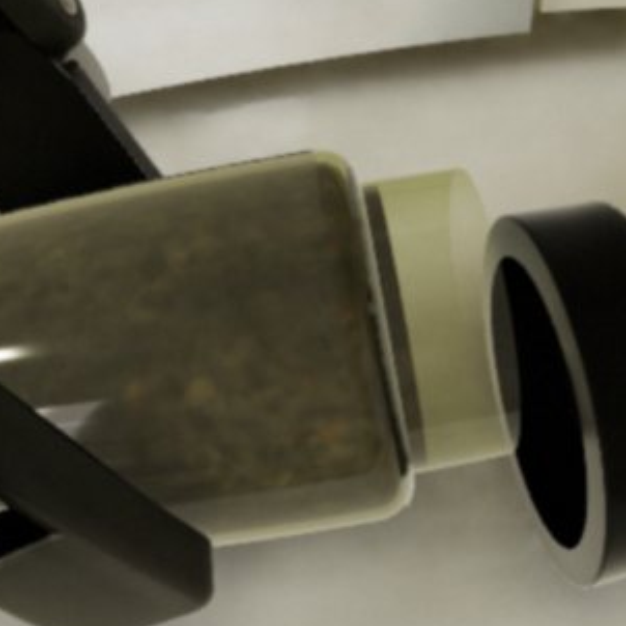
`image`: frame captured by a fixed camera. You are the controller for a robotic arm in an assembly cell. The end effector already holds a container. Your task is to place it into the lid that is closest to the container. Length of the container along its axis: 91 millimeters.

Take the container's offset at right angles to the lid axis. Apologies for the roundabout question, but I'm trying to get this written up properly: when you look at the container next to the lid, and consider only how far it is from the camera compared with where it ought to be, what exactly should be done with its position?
Move it closer to the camera
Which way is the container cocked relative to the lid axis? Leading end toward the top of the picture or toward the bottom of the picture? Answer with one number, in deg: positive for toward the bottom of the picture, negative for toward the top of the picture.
+1
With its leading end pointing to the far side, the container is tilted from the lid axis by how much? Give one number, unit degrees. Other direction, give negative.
-1
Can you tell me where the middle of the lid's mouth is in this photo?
(531, 404)
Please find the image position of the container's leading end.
(480, 311)
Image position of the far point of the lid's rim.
(501, 401)
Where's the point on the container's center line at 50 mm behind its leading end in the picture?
(82, 380)
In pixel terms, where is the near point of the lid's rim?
(578, 408)
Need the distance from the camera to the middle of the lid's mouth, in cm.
8.1 cm
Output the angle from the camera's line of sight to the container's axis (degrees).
81°
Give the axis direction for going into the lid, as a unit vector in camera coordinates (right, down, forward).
[0.96, -0.18, 0.20]
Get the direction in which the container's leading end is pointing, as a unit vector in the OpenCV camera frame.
[0.97, -0.17, 0.17]
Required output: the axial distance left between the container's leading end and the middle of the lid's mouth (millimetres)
3 mm
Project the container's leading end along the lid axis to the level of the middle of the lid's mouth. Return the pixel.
(506, 306)
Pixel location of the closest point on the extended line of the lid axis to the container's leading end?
(504, 410)
